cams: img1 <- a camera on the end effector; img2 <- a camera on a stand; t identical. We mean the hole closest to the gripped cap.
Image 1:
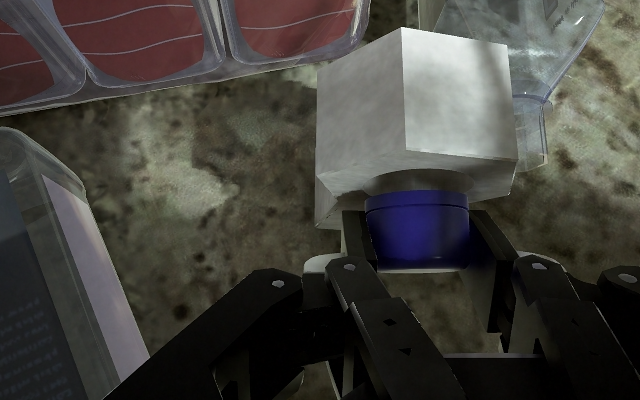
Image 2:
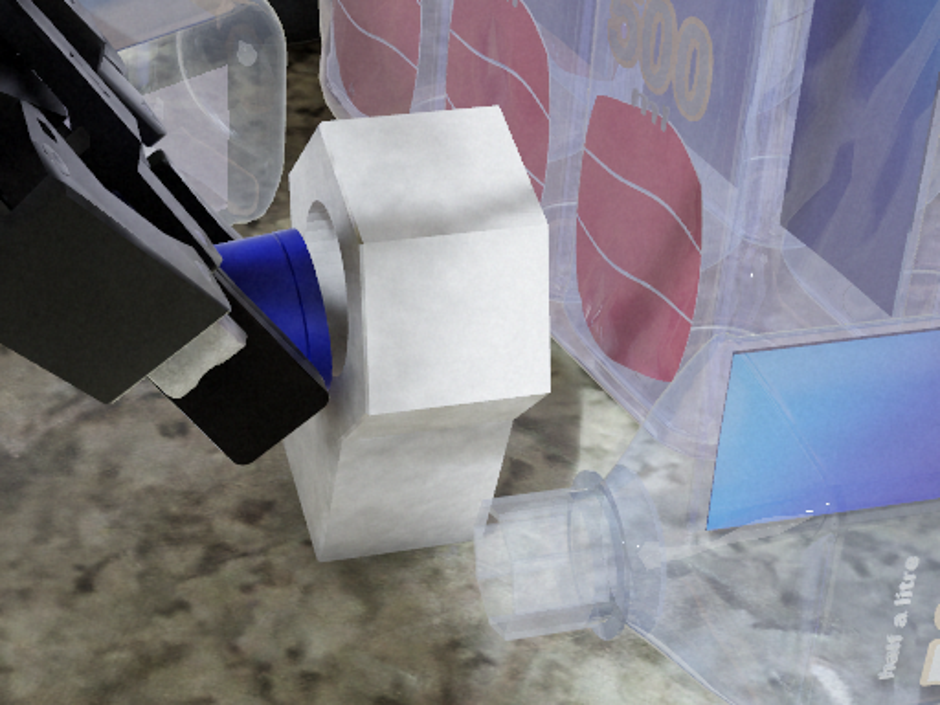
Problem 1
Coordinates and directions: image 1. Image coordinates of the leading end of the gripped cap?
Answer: x=415, y=200

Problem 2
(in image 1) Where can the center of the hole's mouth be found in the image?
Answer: x=417, y=186

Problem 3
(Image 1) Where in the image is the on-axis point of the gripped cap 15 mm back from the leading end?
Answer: x=417, y=248

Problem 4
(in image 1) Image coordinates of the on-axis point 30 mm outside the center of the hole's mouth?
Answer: x=422, y=285

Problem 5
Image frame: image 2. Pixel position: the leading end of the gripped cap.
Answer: x=309, y=310

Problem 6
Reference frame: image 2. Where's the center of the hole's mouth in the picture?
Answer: x=325, y=288

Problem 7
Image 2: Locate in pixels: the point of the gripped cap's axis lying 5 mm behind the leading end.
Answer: x=283, y=315

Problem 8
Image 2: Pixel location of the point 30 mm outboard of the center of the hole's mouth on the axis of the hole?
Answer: x=168, y=305

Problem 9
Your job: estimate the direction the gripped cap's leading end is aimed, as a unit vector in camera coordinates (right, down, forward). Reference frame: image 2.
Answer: [0.95, -0.20, 0.24]

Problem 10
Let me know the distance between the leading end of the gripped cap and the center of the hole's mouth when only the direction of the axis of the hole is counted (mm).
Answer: 3.1

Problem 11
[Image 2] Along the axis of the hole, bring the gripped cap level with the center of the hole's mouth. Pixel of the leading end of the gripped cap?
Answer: x=325, y=308

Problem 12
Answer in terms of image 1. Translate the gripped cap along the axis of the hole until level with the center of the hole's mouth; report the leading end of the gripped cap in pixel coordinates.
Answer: x=414, y=191

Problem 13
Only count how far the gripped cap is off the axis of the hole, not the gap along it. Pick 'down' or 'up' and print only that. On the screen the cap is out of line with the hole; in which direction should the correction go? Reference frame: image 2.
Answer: up

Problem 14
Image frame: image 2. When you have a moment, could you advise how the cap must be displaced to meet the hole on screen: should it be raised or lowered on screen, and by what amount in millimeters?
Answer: Raised, 3.7 mm

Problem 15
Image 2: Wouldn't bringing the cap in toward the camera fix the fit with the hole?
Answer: Yes

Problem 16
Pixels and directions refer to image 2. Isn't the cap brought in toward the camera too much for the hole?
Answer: No

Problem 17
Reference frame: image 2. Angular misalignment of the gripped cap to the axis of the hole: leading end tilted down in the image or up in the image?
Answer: Up
